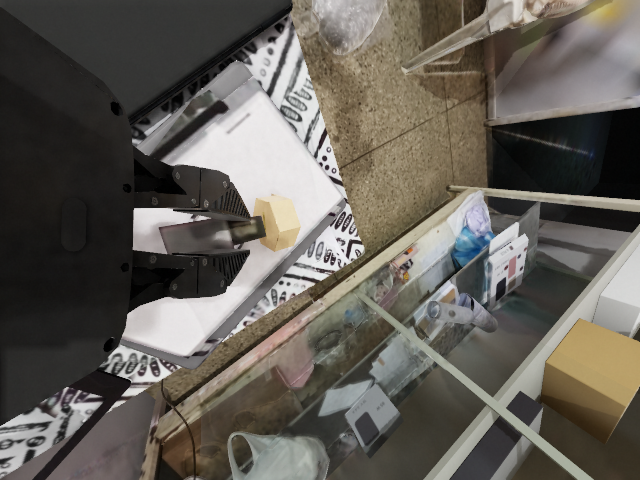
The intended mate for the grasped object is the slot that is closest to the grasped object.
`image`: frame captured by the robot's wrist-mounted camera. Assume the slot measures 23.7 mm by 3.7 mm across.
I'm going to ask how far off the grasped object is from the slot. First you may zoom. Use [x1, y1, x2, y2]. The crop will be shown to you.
[140, 160, 280, 300]
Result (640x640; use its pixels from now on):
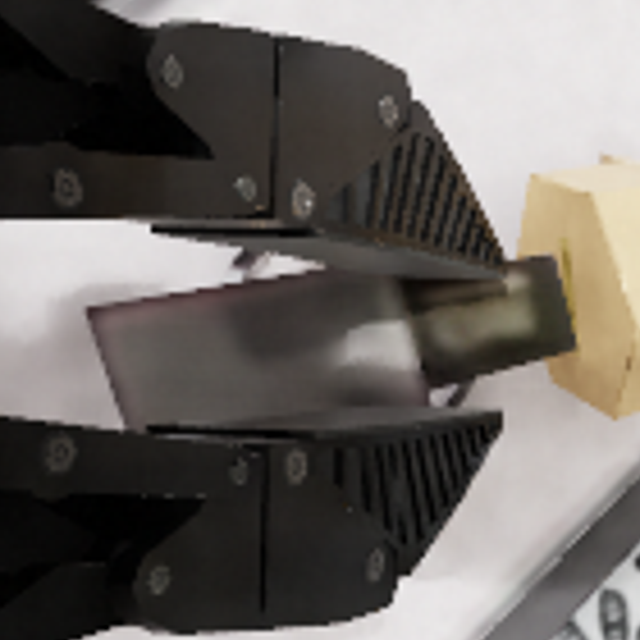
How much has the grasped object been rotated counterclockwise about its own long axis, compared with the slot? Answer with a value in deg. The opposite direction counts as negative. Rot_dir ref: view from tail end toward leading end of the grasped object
11
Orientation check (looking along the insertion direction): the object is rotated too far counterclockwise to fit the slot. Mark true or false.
True
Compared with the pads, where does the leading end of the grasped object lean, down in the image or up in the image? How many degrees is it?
15° up
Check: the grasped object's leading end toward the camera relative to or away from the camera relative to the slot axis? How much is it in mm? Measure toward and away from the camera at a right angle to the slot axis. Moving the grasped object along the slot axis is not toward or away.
Unclear from this view: probably between 25.0 mm toward and 13.0 mm toward. A closer look or another angle would help.
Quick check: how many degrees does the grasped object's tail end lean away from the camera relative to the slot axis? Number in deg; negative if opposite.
0
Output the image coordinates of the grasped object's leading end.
x=566, y=301
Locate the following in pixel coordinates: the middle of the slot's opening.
x=569, y=296
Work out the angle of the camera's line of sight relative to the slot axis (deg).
65
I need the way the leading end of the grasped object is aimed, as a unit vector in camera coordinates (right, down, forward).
[0.75, -0.25, 0.61]
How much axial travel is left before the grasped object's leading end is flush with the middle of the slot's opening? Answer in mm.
8.3 mm
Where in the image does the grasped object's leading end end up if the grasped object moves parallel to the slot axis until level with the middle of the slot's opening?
x=599, y=293
